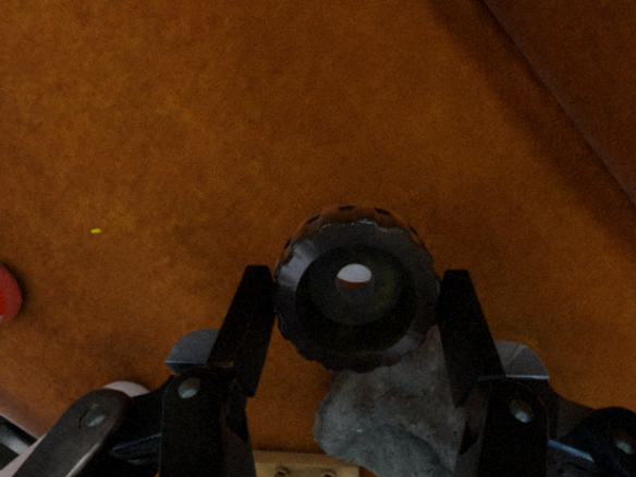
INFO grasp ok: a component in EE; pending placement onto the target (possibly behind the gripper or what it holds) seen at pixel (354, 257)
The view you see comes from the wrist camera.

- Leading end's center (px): (354,271)
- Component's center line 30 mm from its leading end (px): (356,301)
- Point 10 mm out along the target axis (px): (352,264)
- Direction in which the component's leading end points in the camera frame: [-0.01, -0.30, 0.95]
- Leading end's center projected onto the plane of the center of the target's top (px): (355,265)
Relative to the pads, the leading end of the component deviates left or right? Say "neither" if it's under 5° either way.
neither
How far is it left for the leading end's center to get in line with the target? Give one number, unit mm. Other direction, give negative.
1.4
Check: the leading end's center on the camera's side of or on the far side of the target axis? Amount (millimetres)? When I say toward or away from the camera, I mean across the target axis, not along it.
Far side, 3.7 mm
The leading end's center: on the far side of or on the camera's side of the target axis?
Far side
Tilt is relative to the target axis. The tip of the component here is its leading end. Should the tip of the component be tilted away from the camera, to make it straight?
No
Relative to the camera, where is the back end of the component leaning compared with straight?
Toward the camera
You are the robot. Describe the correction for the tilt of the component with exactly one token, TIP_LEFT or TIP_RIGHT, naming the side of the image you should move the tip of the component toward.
TIP_RIGHT
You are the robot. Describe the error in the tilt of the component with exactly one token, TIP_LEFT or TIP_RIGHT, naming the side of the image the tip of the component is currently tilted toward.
TIP_LEFT
